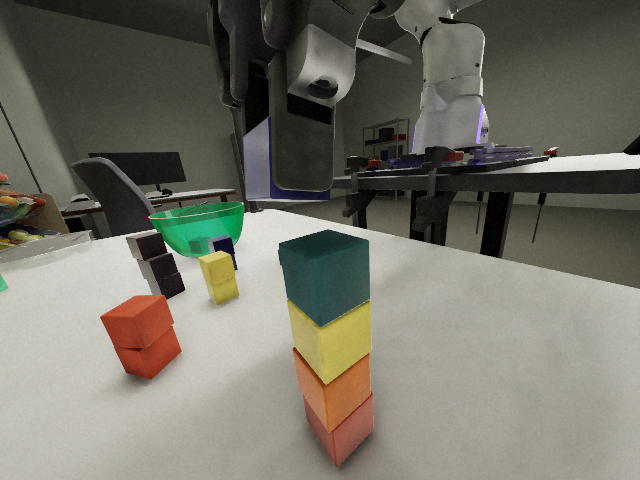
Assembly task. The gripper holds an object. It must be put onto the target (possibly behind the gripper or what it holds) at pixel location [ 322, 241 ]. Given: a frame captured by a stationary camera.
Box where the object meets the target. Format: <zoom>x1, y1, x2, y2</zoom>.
<zoom>190, 110, 400, 320</zoom>
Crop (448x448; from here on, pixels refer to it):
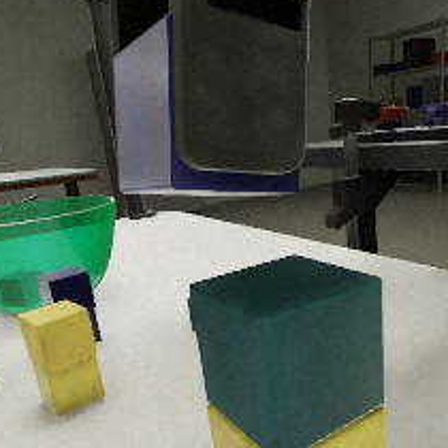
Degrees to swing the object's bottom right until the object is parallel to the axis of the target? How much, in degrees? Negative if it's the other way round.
6
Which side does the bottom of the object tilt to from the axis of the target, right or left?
left
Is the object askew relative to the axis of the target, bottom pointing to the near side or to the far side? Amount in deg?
near side, 9°
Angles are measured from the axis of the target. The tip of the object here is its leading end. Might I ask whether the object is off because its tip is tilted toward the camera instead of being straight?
Yes
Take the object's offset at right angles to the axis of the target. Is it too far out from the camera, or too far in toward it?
Too far out from the camera, 11.5 mm.
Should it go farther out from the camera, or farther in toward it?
Farther in toward the camera, 11.5 mm.
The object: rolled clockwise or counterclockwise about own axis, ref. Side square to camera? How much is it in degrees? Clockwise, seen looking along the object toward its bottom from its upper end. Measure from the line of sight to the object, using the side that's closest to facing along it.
counterclockwise, 29°
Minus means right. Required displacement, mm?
-11.9 mm
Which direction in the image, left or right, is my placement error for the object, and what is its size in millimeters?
Left, 11.9 mm
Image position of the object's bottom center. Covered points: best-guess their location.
(207, 193)
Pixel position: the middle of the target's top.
(281, 279)
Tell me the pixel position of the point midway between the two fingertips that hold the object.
(204, 175)
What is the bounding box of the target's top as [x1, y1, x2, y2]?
[185, 252, 385, 321]
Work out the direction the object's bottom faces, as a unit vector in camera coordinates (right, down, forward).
[-0.01, 0.99, 0.15]
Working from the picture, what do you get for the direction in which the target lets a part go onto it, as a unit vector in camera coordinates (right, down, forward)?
[0.09, 0.95, 0.31]
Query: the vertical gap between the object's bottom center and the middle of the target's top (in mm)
15.1 mm
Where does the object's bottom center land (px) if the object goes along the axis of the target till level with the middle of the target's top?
(217, 269)
